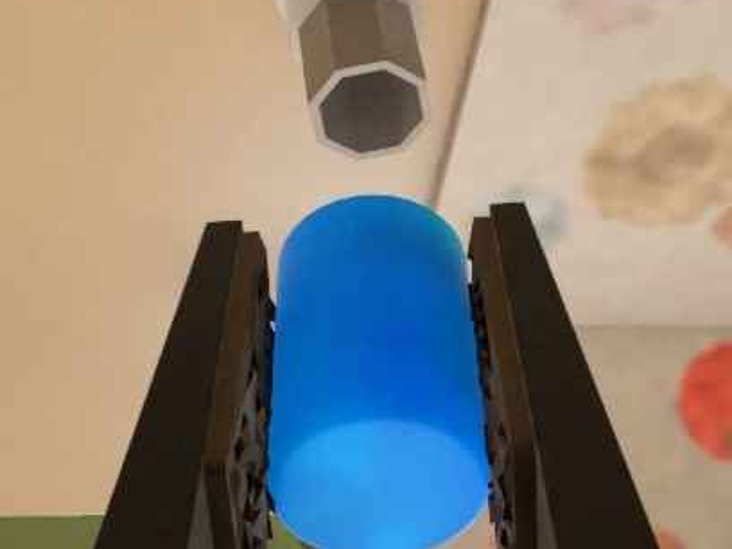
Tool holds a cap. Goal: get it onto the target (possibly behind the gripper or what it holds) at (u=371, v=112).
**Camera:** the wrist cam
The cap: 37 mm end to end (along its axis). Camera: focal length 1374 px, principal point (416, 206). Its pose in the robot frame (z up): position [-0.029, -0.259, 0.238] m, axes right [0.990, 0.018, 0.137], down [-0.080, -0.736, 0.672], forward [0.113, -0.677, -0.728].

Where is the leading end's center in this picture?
(372, 269)

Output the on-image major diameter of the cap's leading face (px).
188 px

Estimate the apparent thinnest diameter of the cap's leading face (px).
145 px

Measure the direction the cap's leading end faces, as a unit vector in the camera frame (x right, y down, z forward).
[-0.05, -0.60, 0.80]

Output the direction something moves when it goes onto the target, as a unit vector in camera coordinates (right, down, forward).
[-0.14, -0.67, 0.73]

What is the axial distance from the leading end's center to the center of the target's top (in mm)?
35 mm

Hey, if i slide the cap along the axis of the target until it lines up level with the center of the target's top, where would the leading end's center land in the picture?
(345, 100)

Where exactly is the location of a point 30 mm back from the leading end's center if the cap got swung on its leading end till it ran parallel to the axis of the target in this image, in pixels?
(403, 459)

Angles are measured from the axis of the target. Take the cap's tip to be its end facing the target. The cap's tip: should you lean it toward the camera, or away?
toward

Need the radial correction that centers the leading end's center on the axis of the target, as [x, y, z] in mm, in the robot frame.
[3.9, -2.6, 0.0]

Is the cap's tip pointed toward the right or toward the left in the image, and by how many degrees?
Toward the right, 4°

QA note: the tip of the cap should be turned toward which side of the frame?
Left

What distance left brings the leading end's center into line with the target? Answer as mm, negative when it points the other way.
-4

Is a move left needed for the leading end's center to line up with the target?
No

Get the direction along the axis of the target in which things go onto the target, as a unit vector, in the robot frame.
[0.00, 0.00, -1.00]

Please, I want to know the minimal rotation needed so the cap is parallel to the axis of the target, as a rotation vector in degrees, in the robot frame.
[6, 5, 0]

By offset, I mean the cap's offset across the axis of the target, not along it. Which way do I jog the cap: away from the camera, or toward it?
away

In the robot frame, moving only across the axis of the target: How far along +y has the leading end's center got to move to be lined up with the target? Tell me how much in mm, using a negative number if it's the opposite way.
-3
